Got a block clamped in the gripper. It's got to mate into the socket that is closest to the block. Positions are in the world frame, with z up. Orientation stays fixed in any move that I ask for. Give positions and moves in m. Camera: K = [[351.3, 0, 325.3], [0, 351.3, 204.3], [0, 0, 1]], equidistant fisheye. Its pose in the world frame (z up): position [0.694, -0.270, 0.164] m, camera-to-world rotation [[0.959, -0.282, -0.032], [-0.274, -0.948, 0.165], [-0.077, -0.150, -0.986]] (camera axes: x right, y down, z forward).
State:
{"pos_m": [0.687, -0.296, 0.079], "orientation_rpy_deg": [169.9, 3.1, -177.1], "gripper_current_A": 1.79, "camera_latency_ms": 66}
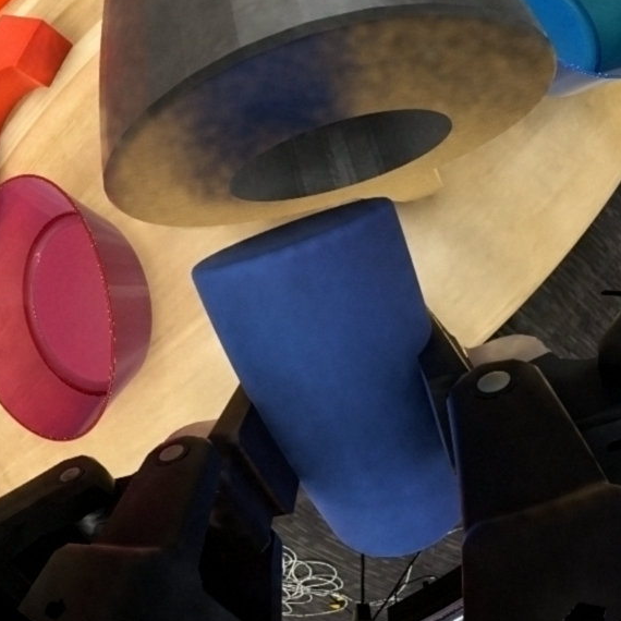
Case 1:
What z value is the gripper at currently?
0.079
